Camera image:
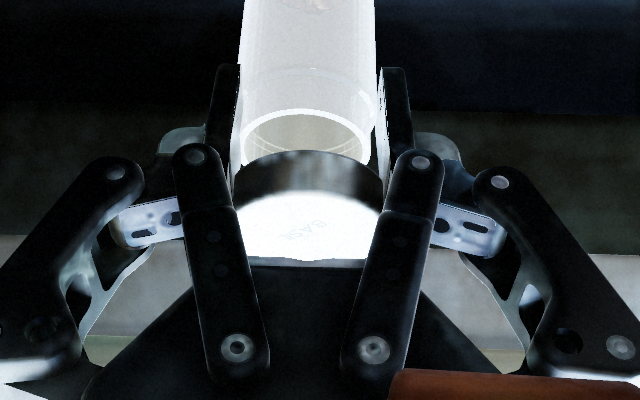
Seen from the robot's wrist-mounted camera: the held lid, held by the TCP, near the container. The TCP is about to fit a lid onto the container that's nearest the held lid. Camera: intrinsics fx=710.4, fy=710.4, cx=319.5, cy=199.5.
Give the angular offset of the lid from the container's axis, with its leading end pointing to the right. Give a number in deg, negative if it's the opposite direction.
-0.5

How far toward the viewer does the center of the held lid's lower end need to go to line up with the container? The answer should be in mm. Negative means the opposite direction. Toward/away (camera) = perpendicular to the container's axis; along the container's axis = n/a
4.6

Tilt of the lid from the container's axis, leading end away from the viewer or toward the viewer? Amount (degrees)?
2.4 degrees toward
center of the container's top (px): [303, 152]
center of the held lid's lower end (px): [307, 193]
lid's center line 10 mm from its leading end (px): [306, 224]
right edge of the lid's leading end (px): [385, 196]
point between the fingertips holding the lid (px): [311, 89]
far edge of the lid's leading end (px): [305, 230]
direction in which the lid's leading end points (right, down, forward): [0.02, -0.86, 0.52]
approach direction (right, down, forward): [0.03, -0.83, 0.55]
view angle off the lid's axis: 58.5 degrees
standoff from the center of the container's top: 10.9 mm
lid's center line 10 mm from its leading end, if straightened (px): [306, 224]
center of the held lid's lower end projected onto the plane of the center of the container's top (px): [309, 162]
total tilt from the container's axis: 2.5 degrees
